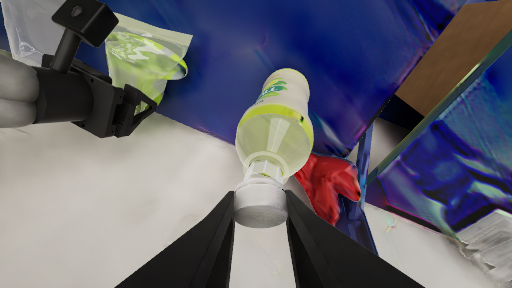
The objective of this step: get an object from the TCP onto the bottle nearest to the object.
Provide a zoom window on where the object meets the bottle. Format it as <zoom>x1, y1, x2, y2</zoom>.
<zoom>210, 140, 310, 240</zoom>
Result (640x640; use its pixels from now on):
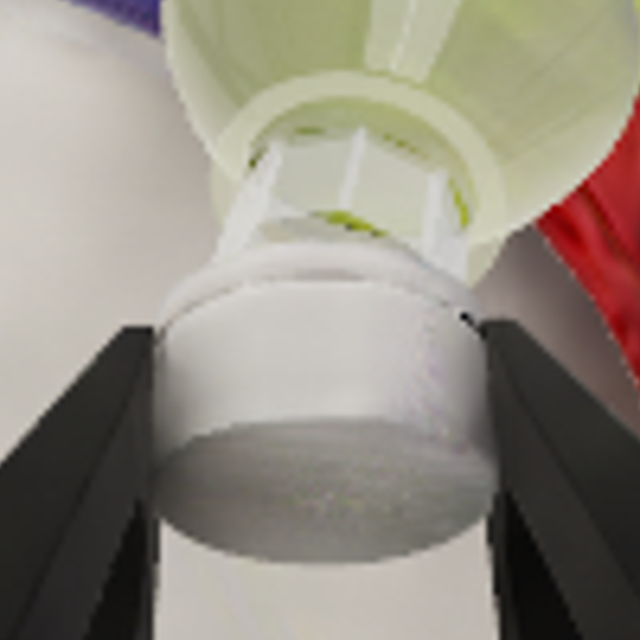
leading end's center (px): [320, 335]
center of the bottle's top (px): [333, 296]
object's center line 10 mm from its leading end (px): [321, 436]
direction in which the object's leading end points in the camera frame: [0.00, -0.71, 0.70]
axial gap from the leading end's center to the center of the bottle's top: 5.4 mm
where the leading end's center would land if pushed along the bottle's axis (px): [329, 295]
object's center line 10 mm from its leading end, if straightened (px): [300, 418]

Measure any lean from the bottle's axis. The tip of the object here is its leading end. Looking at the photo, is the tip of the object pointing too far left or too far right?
It's pointing too far left.

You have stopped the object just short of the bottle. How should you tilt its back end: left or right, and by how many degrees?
Left, 12.2°

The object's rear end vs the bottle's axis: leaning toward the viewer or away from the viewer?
away
